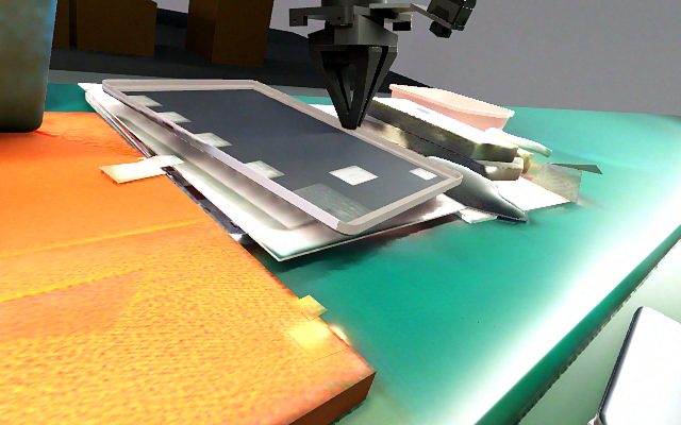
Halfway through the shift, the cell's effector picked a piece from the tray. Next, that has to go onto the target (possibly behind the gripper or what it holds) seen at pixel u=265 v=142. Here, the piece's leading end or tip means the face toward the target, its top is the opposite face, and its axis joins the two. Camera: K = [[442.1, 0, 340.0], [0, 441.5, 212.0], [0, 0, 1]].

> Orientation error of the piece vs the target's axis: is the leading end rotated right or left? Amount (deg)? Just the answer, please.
0 deg
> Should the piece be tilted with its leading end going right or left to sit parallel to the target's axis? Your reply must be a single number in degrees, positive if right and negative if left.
0
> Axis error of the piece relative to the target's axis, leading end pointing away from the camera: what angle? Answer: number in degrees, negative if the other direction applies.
1
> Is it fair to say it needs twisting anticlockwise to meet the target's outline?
No
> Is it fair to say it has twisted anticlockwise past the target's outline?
Yes
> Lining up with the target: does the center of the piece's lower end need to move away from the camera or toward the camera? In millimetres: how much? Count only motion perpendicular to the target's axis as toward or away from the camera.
Unclear from this view: probably between 19.0 mm away and 31.0 mm away. I'd look again from closer, or from another side.
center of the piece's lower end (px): (284, 138)
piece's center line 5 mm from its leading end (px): (285, 132)
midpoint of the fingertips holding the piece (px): (351, 129)
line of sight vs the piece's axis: 71 deg
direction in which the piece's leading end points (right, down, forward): [-0.24, 0.86, 0.44]
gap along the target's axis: 15.6 mm
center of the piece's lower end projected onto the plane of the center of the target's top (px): (280, 156)
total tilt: 1 deg
